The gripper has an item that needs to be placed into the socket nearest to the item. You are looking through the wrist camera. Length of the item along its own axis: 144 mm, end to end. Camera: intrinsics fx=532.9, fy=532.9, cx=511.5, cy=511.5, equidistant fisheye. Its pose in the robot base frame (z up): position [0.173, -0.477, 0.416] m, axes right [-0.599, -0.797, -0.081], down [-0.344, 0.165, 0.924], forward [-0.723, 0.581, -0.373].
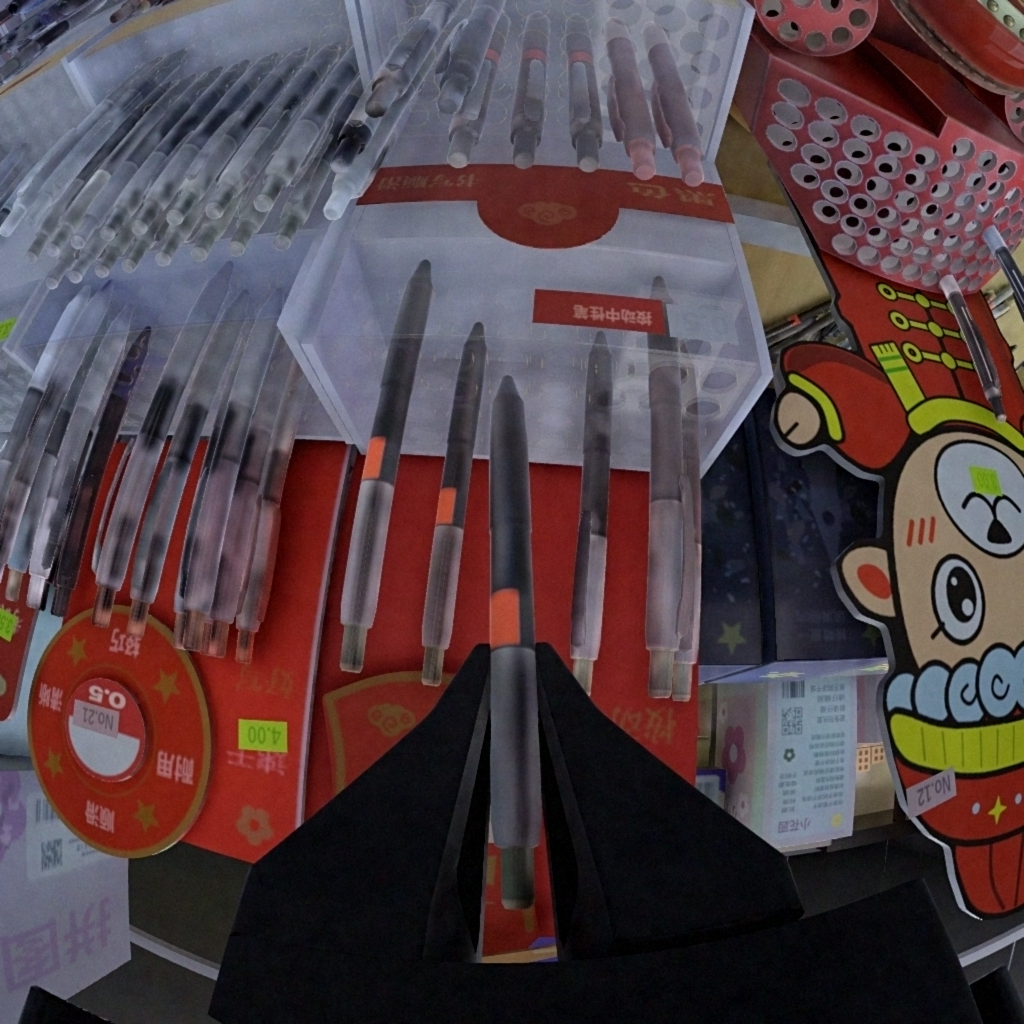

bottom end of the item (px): [507, 377]
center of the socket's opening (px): [507, 363]
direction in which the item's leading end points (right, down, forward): [-0.02, -0.81, 0.58]
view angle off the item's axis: 40°
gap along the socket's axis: 4 mm
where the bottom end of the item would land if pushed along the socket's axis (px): [508, 367]
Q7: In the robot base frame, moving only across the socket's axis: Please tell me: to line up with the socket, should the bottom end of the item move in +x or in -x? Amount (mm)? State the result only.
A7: +x, 2 mm
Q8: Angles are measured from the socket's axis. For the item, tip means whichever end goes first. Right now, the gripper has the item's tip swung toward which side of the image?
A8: Left
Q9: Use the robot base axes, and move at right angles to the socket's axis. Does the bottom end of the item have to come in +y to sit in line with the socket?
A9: no
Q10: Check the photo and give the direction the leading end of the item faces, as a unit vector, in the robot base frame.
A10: [-0.13, 0.22, -0.97]
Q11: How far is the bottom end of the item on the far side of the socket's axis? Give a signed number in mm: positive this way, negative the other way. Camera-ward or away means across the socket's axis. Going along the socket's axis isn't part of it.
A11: 2
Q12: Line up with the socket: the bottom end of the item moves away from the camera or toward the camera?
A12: toward
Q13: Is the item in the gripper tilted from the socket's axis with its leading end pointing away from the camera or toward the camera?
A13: away
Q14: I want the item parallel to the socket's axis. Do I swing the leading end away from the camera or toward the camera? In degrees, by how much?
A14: toward, 14°
